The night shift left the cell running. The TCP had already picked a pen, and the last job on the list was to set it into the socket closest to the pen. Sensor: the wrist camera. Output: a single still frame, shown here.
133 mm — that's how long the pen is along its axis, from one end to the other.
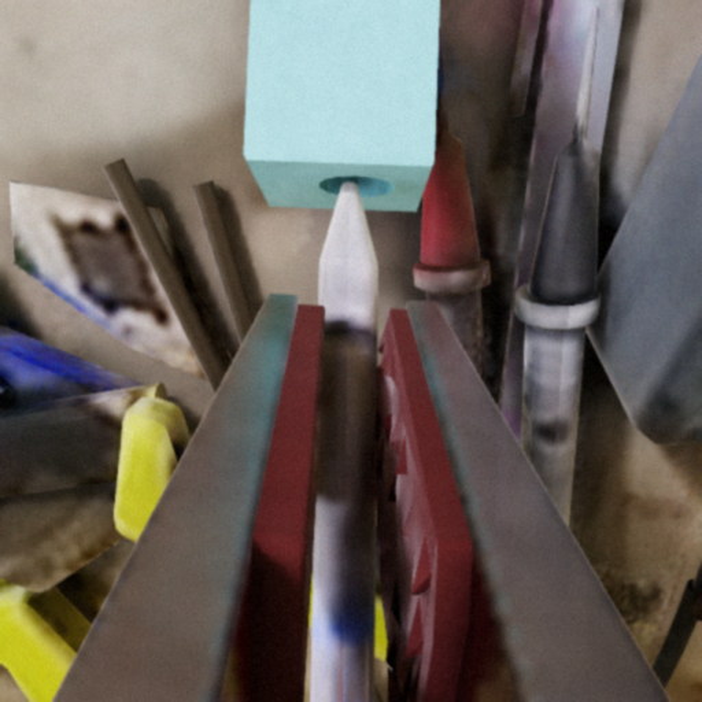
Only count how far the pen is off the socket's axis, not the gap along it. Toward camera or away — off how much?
3.0 mm toward the camera.
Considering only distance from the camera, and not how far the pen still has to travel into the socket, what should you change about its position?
Move it farther from the camera
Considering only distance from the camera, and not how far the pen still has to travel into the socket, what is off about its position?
It is too close to the camera
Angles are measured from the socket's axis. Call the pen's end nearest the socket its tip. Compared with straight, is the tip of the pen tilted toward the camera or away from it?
The tip is tilted 5° away from the camera.
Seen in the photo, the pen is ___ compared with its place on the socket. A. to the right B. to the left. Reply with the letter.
B
